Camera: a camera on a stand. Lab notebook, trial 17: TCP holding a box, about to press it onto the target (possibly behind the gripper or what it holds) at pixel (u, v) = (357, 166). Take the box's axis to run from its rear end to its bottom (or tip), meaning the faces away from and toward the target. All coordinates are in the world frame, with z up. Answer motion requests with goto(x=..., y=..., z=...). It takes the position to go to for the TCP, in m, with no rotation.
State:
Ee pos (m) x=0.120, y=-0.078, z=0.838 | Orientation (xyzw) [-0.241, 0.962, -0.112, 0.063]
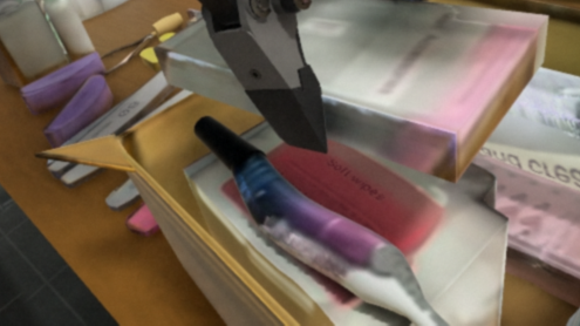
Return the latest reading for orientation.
[-0.241, 0.962, -0.112, 0.063]
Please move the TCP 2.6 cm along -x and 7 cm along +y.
goto(x=0.094, y=-0.008, z=0.838)
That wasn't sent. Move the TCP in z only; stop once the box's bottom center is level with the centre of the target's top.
goto(x=0.120, y=-0.078, z=0.786)
